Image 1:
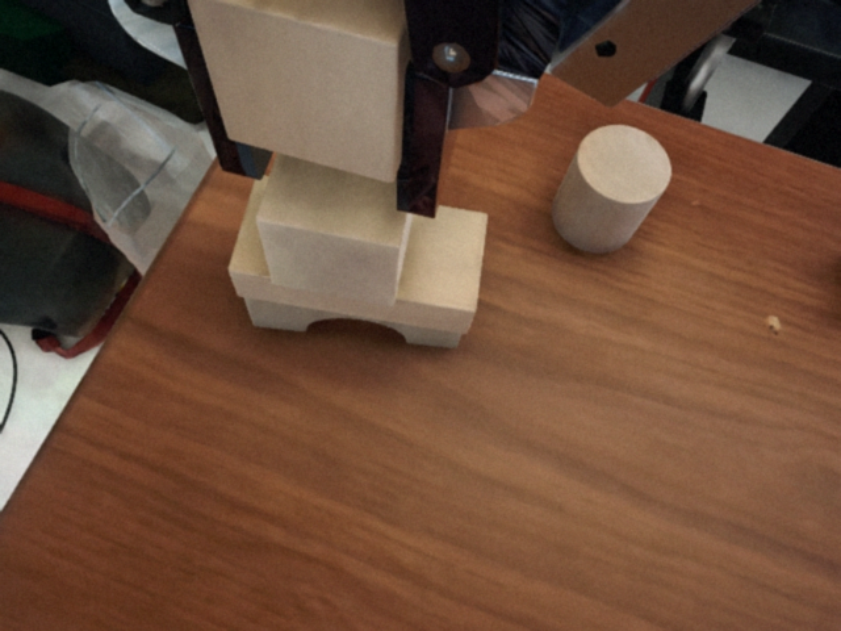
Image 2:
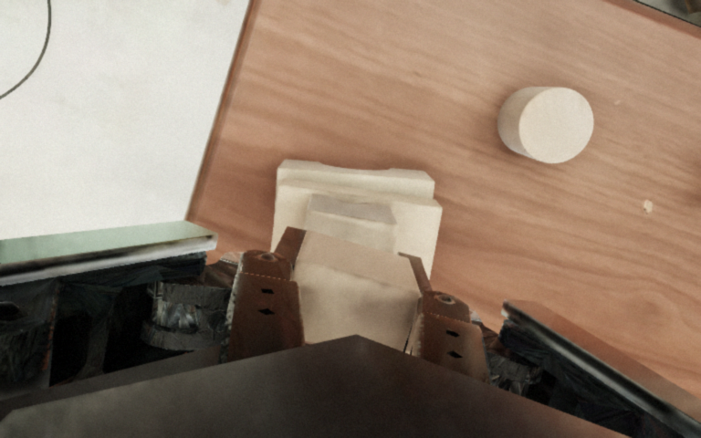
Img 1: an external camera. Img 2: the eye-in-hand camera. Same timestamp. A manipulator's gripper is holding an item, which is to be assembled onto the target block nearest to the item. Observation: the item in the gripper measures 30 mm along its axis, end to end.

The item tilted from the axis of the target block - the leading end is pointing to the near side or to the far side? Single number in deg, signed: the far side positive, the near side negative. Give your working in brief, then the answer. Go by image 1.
Leading end at [337, 100]
10 mm back along its center line: [333, 56]
If it were straight, that would be at [335, 57]
The difference has a component of 1.0 px to the far side
At about 4.71 px/mm, that's 1.0 / 4.71 = 0.2 mm
Its rear end leans asin(0.2 / 10) = 1° that way, so its leading end points to the near side
Answer: -1
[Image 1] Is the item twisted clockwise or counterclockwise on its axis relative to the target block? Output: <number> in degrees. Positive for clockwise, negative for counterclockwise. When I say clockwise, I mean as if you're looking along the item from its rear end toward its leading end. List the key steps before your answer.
Across its leading end, its midline runs from [258, 79] to [417, 121]
Matched to the target block, that would run from [255, 86] to [419, 114]
So it's rolled about 6° clockwise
Answer: 6
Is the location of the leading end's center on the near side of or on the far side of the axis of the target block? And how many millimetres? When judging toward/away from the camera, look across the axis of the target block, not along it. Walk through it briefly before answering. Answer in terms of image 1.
Image 1: leading end at [337, 100], target block at [343, 173]
Image 2: leading end at [344, 291], target block at [345, 261]
Let g be the gap along the axis, d the offset away from image 1's camera, and s the offset to the right in image 1
s ≈ -0.6 mm
In image 1 it looks 12.5 mm out along the axis: 0.59 g + 0.81 d = 12.5
In image 2 it looks 8.2 mm out along the axis: 0.29 g - 0.96 d - 0.05 s = 8.2
Solving: g = 23.2 mm, d = -1.5 mm
Answer: near side, 1.5 mm
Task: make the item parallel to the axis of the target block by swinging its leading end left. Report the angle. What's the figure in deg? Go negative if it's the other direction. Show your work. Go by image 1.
Leading end at [337, 100]
10 mm back along its center line: [333, 56]
If it were straight, that would be at [335, 57]
The difference has a component of 1.3 px left
At about 6.24 px/mm, that's 1.3 / 6.24 = 0.2 mm
Its rear end leans asin(0.2 / 10) = 1° that way, so its leading end points right
Answer: 1
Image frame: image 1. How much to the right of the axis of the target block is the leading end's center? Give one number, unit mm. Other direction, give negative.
-0.6
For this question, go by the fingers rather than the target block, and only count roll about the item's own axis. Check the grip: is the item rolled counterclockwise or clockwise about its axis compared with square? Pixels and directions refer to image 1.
clockwise
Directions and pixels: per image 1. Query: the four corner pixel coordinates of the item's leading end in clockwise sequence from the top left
[287, 24], [438, 63], [392, 186], [226, 140]
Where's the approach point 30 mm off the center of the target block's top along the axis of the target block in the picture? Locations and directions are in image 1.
[339, 65]
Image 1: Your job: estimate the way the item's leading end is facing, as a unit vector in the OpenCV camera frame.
[-0.06, 0.43, 0.90]
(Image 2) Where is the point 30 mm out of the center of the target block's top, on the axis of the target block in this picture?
[346, 294]
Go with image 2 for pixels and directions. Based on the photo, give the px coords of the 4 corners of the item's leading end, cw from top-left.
[307, 228], [409, 257], [379, 351], [280, 324]
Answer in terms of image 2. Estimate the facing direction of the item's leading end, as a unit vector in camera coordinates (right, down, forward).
[0.00, -0.20, 0.98]
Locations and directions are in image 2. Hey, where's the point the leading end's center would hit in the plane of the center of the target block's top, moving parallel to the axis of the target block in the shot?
[343, 266]
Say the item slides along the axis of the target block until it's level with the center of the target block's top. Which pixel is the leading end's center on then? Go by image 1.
[340, 179]
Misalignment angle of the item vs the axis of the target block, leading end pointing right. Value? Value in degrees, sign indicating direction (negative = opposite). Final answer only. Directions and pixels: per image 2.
1
